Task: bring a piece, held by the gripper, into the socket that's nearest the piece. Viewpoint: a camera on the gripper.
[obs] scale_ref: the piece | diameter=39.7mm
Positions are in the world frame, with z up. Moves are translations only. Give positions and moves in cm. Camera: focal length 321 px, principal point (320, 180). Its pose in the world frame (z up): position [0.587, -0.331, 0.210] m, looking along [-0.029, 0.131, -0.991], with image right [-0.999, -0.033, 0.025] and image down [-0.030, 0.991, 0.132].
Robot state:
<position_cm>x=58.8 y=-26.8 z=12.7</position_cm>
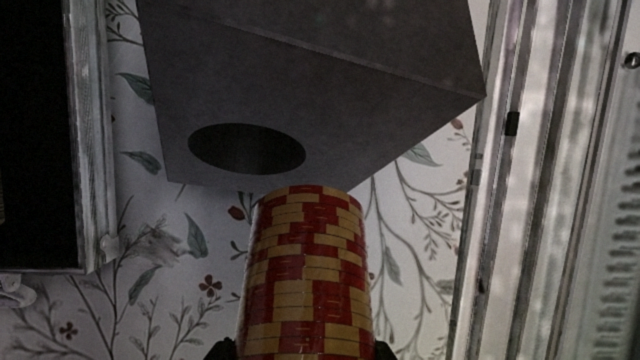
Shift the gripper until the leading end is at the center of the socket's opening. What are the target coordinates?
x=61.2 y=-29.0 z=11.4
